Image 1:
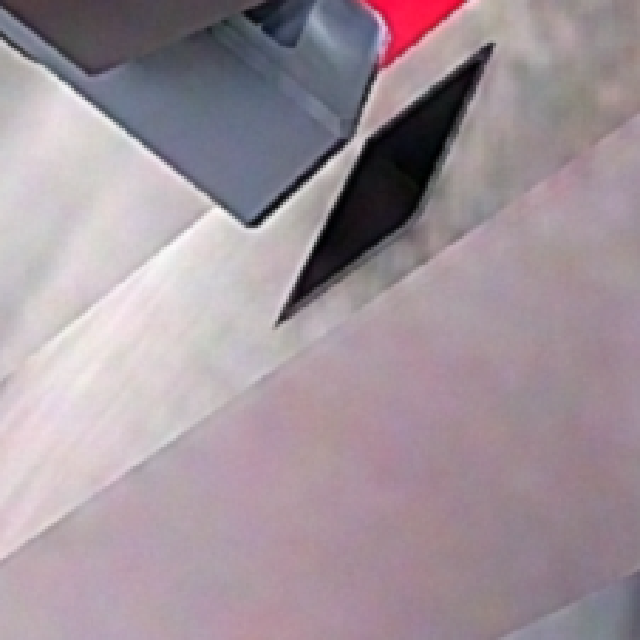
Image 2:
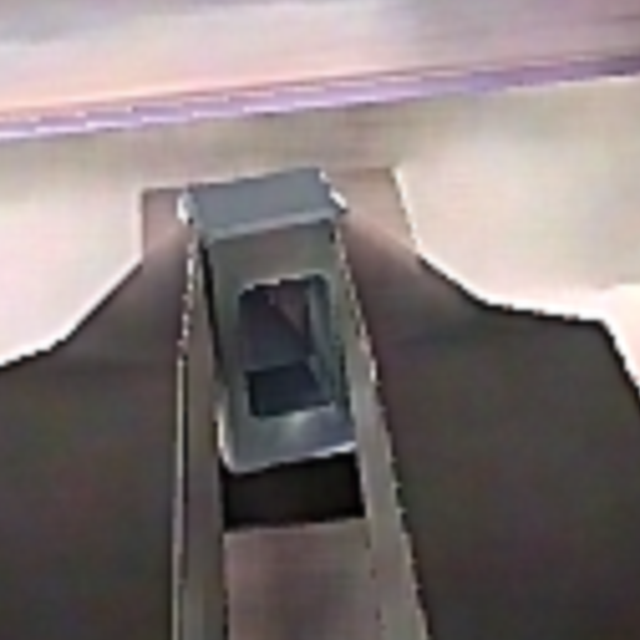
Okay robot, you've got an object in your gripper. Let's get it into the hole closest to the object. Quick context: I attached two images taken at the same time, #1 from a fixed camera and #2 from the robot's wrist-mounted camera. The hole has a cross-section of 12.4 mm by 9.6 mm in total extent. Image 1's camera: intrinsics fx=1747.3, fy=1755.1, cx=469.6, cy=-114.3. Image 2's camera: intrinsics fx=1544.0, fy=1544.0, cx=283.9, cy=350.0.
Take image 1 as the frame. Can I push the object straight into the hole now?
No. Twist the object 9° clockwise, as seen from its tail end. Then slide it straight in.
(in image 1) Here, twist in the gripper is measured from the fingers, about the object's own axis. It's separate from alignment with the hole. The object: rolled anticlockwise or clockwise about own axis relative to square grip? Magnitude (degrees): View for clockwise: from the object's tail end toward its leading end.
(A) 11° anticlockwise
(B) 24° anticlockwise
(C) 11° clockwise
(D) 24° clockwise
A
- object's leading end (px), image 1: x=329, y=125
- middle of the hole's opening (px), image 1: x=389, y=177
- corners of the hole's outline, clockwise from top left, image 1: x=369, y=143, x=485, y=52, x=413, y=218, x=288, y=309
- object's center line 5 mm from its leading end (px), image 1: x=250, y=61
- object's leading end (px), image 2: x=287, y=437
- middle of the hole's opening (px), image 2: x=288, y=481
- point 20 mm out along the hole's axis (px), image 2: x=269, y=246
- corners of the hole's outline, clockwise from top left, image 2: x=204, y=453, x=361, y=436, x=378, y=510, x=209, y=528
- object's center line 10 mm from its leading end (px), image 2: x=275, y=320
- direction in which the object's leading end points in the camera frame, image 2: [0.09, 0.86, 0.51]
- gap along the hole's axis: 4 mm
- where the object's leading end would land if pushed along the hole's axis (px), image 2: x=290, y=479
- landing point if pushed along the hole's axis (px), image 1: x=388, y=176
